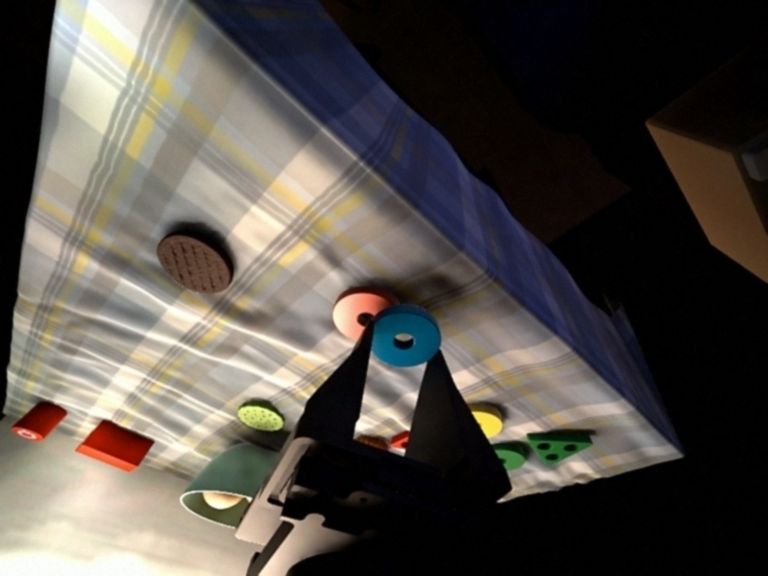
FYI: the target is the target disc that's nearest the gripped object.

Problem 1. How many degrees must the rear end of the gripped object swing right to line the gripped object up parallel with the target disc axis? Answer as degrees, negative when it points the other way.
-2
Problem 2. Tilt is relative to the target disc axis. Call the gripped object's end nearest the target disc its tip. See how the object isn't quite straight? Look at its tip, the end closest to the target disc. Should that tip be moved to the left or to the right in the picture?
Right
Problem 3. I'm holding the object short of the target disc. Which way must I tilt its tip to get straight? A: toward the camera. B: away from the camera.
A
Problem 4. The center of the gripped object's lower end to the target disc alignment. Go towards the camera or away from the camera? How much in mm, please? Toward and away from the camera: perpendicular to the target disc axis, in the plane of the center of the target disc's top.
0.6 mm towards
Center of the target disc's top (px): (366, 320)
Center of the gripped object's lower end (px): (403, 332)
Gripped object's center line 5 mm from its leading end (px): (403, 338)
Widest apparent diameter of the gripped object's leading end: 72 px
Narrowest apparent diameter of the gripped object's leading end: 54 px
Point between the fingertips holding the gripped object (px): (402, 341)
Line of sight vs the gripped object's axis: 42°
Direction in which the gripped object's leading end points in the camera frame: [0.06, -0.55, 0.83]
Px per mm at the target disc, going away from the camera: 1.1
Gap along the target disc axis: 6.2 mm
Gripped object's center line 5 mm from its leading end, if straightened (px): (403, 338)
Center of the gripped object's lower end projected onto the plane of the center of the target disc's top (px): (404, 325)
